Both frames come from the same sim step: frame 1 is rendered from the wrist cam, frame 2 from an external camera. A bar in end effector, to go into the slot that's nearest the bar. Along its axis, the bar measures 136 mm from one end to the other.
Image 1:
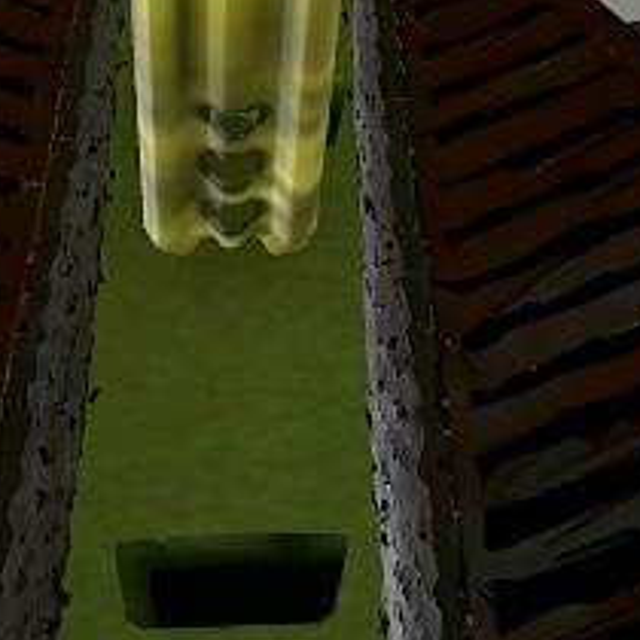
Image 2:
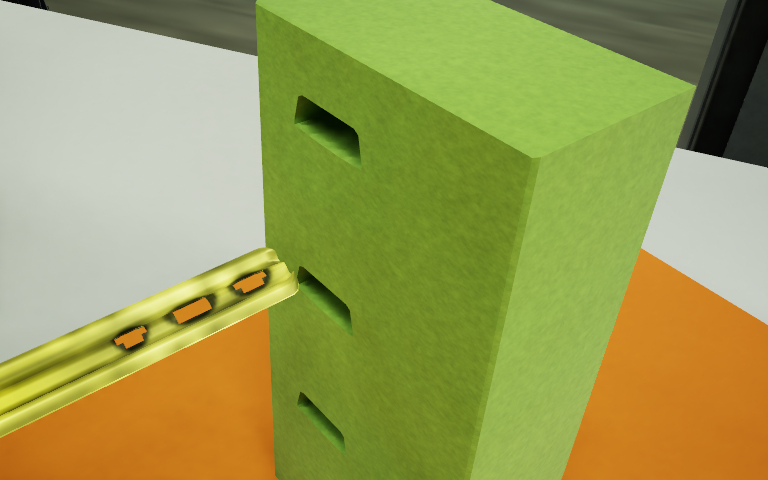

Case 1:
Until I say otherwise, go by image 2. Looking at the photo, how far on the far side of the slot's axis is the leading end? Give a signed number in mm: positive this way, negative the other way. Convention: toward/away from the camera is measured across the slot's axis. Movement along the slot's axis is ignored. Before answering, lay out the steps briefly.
Image 2: leading end at (284, 264), slot at (323, 298)
Image 1: leading end at (230, 243), slot at (239, 113)
Let g be the gap along the axis, d the offset away from image 2's camera, and s the offset downward in image 2
s ≈ -8.8 mm
In image 2 it looks 3.5 mm out along the axis: 0.89 g + 0.46 d + 0.02 s = 3.5
In image 1 it looks -3.9 mm across the axis (right is positive): 0.89 d - 0.46 s = -3.9
Solving: g = 8.7 mm, d = -8.9 mm
Final answer: -8.9

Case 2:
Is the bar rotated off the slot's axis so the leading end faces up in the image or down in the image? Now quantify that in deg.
0 deg

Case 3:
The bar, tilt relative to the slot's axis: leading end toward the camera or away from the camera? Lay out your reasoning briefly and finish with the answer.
If it were straight, the bar would be seen about 64° from end-on
It's seen about 72° from end-on
Its back end leans 72 - 64 = 8° away from the camera, so its leading end points toward the camera
Final answer: Toward

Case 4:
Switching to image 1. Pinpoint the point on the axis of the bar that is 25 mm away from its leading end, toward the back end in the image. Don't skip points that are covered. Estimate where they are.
(233, 137)

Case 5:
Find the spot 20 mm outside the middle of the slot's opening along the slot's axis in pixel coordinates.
(219, 51)

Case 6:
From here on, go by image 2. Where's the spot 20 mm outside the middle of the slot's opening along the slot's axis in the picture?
(234, 342)

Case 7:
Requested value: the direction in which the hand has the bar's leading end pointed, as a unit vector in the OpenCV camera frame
[0.81, -0.39, 0.43]

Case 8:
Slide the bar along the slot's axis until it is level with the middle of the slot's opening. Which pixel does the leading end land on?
(323, 246)

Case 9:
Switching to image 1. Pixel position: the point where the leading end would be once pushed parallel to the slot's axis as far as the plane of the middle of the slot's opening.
(239, 264)
